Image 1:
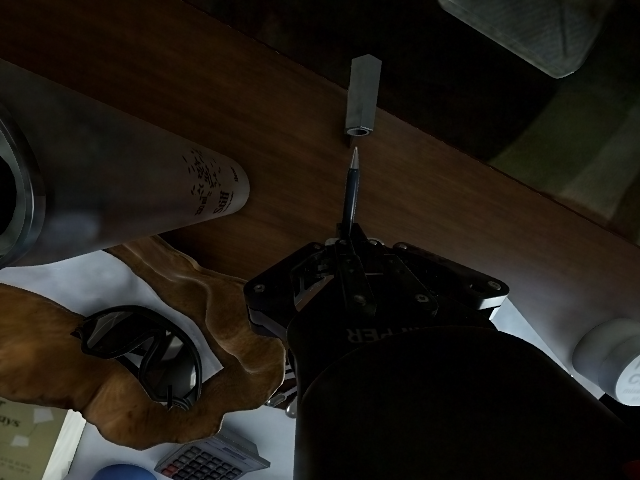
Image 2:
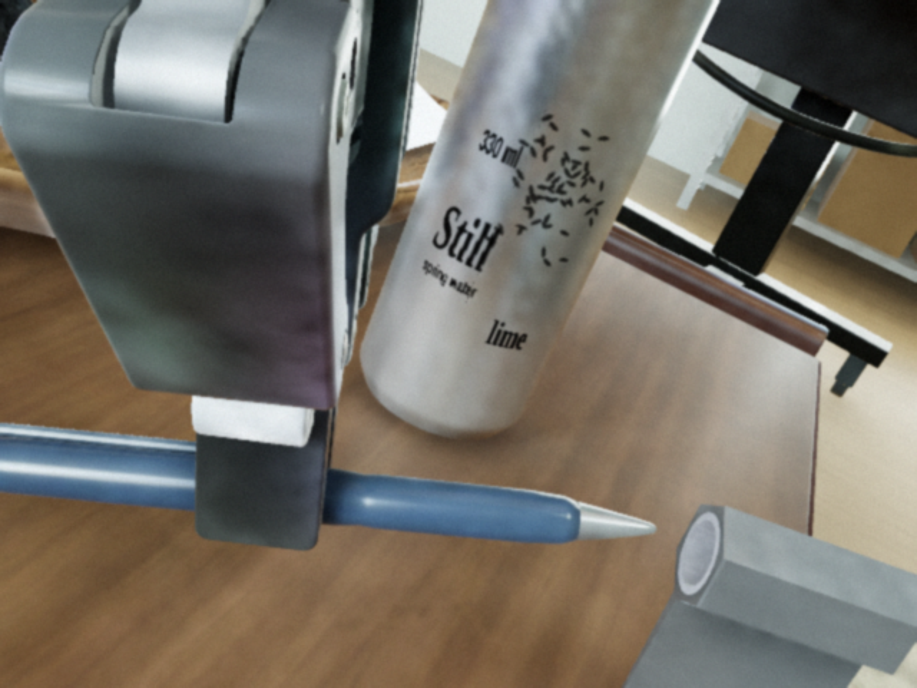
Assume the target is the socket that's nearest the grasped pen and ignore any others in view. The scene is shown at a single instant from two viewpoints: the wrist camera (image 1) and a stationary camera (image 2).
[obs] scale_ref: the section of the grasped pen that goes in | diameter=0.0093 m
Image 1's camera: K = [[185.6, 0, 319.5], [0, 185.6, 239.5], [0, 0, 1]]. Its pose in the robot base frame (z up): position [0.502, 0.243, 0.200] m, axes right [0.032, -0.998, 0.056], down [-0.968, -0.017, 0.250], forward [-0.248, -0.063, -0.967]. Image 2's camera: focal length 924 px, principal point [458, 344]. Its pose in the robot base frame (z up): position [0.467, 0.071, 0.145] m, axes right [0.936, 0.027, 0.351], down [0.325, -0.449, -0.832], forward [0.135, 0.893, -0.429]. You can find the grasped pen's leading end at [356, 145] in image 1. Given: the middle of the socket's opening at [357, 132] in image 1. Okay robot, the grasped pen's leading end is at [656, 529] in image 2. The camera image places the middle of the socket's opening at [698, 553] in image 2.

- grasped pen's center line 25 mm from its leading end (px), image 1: [352, 181]
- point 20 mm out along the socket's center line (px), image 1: [354, 162]
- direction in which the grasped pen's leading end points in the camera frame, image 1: [0.03, -0.88, -0.48]
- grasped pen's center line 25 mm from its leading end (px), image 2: [523, 515]
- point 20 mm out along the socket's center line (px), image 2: [600, 518]
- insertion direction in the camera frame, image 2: [0.93, 0.34, 0.10]
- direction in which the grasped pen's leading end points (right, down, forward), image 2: [0.99, 0.11, 0.04]
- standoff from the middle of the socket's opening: 9.3 mm
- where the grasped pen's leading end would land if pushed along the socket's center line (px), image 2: [702, 545]
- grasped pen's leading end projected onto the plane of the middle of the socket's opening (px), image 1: [358, 131]
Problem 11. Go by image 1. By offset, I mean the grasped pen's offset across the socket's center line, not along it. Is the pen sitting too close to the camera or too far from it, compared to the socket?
Too close
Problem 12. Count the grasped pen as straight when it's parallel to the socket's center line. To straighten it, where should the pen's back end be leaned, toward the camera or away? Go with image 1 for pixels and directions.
It should be leaned toward the camera.
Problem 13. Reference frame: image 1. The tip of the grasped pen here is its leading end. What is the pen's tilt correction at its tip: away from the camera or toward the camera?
The tip needs 14° away from the camera.
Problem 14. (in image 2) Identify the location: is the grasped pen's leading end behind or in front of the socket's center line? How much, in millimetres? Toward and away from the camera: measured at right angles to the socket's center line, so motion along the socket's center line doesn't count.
0.6 mm in front
